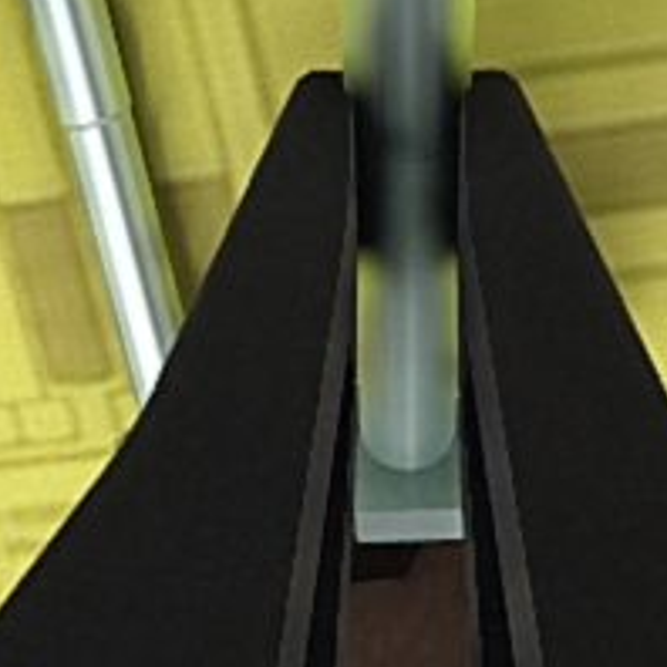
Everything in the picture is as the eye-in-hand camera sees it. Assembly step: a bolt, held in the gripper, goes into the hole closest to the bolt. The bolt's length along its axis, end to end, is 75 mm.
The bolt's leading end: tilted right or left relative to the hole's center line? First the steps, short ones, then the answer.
Leading end at (408, 460)
50 mm back along its center line: (407, 19)
If it were straight, that would be at (184, 132)
The difference has a component of 208.7 px right
At about 17.28 px/mm, that's 208.7 / 17.28 = 12.1 mm
Its back end leans asin(12.1 / 50) = 14° that way, so its leading end points left
Answer: Left
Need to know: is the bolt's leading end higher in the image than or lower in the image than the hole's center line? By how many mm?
Lower, 0.6 mm
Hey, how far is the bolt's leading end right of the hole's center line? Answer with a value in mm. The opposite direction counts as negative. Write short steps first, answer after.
Leading end at (408, 460), hole at (353, 486)
Gap along the axis ≈ 5.8 mm
Pushed straight in, it lands at (426, 487)
Its miss has a component of 73.7 px right
Scale that way ≈ 12.49 px/mm
Offset = 73.7 / 12.49 = 5.9 mm
Answer: 5.9
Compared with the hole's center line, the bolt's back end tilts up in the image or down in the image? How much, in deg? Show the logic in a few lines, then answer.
Leading end at (408, 460)
50 mm back along its center line: (407, 19)
If it were straight, that would be at (184, 132)
The difference has a component of 103.7 px up in the image
At about 15.5 px/mm, that's 103.7 / 15.5 = 6.7 mm
Its back end leans asin(6.7 / 50) = 8° that way, so its leading end points down in the image
Answer: Up, 8 degrees
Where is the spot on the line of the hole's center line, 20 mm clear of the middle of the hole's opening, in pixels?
(276, 387)
